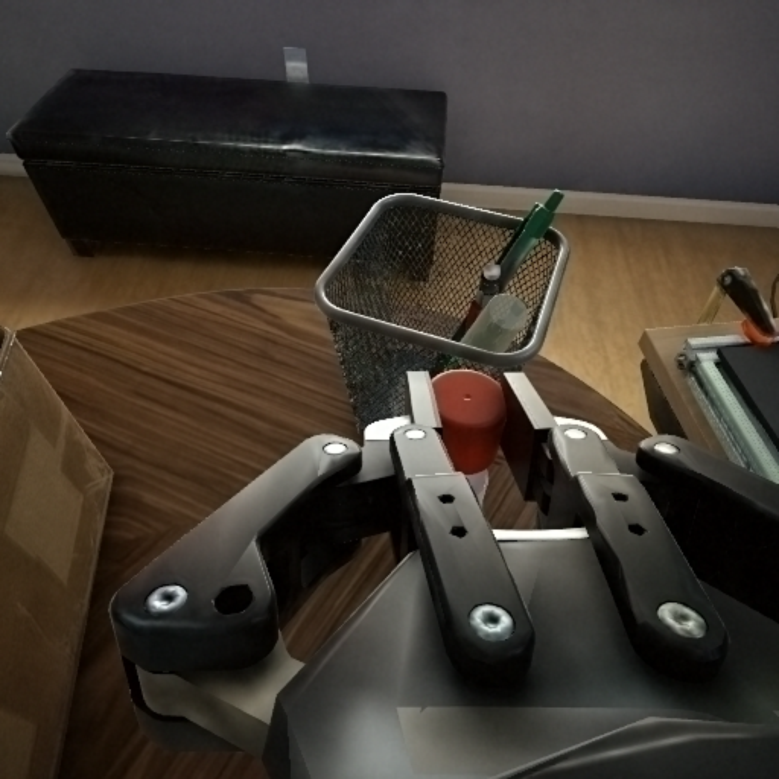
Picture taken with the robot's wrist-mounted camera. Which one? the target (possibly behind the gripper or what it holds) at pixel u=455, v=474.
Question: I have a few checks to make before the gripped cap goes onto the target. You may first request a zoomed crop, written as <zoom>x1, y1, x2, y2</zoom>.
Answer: <zoom>340, 360, 520, 540</zoom>
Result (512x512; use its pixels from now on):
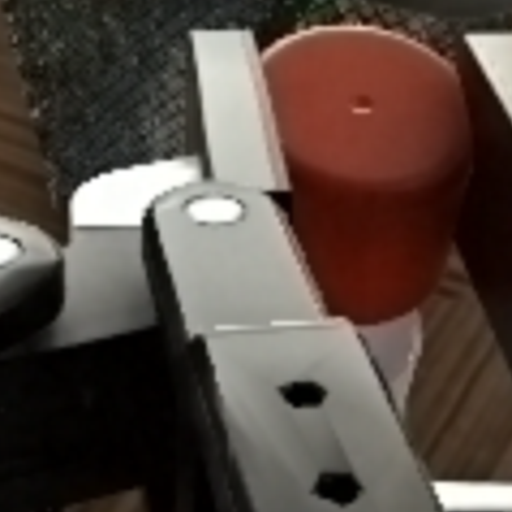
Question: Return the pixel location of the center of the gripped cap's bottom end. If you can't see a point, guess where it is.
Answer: [334, 234]
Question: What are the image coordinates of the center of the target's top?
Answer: [328, 324]
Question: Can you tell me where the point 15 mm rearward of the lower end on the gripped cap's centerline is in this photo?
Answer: [352, 146]
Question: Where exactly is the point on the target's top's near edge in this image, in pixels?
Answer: [309, 407]
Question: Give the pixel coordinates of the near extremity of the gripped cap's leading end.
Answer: [312, 325]
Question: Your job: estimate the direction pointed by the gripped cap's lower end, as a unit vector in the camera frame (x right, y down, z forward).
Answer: [-0.04, 0.70, 0.71]
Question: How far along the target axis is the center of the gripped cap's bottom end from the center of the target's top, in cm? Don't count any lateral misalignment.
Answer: 1.92 cm
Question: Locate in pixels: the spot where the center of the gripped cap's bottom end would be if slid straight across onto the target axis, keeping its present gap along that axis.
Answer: [350, 238]
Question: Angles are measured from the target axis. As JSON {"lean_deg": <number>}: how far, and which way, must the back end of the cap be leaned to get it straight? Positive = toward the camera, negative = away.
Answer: {"lean_deg": 5}
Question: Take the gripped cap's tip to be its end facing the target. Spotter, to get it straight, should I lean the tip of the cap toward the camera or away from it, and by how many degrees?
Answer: Away from the camera, 5°
